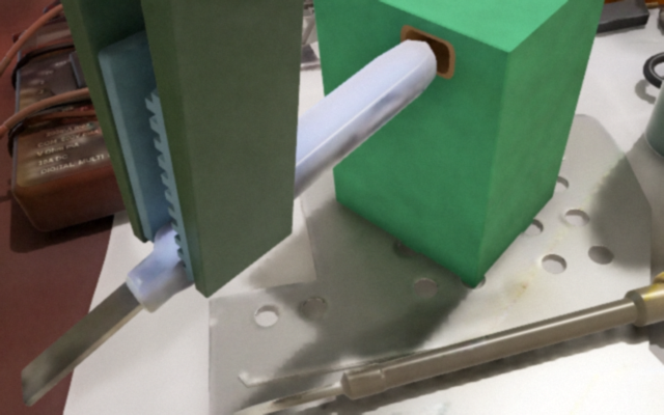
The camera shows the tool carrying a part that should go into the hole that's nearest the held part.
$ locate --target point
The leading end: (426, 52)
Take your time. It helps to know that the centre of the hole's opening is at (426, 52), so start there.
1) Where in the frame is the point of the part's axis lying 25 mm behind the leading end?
(363, 103)

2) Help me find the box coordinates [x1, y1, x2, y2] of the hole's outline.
[405, 30, 449, 73]

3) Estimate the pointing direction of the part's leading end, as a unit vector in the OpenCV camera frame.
[0.68, -0.60, 0.42]

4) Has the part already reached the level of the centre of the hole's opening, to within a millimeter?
yes

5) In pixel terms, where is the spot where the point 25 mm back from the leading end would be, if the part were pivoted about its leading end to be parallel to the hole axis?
(364, 102)

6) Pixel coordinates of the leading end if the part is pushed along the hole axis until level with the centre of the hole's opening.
(428, 50)

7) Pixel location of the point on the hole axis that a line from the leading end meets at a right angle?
(425, 53)

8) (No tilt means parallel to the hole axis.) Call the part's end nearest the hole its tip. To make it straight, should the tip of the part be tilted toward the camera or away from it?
The tip should be tilted 2° away from the camera.

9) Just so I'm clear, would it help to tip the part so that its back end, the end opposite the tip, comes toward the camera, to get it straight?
Yes

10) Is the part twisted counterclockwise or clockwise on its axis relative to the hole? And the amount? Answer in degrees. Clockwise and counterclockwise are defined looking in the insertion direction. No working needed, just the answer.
2° counterclockwise

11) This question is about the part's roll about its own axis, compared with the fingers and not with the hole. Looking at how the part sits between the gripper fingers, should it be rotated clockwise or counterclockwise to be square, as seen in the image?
Clockwise
